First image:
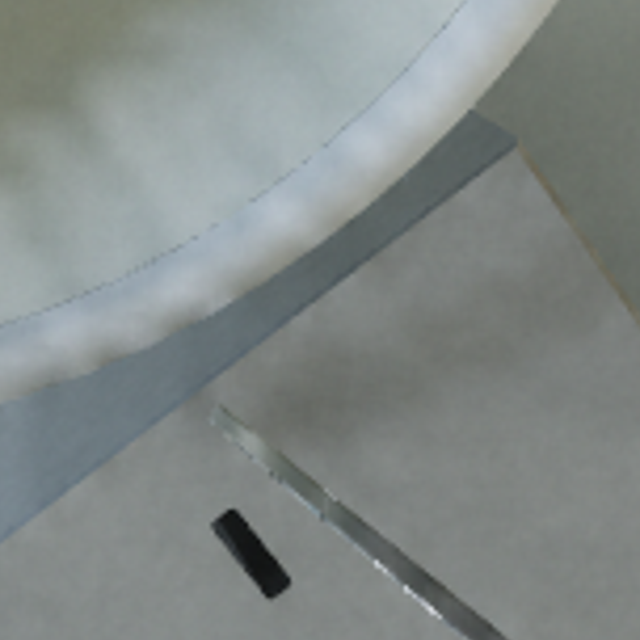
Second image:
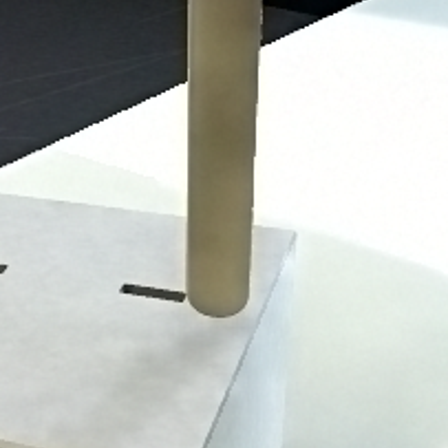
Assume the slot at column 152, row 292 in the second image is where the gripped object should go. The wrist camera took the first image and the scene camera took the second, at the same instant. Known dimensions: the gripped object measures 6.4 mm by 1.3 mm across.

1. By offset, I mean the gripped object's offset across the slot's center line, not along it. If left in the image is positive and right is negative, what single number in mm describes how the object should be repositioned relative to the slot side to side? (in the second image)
+7 mm

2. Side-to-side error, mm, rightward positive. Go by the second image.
7 mm

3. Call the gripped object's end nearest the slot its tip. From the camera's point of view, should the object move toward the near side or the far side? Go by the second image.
Toward the far side.

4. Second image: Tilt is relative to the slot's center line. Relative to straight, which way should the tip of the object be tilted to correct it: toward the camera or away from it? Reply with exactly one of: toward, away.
toward

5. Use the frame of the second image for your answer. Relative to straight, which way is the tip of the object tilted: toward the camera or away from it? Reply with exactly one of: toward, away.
away

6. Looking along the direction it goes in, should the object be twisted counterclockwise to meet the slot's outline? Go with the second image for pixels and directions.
No.
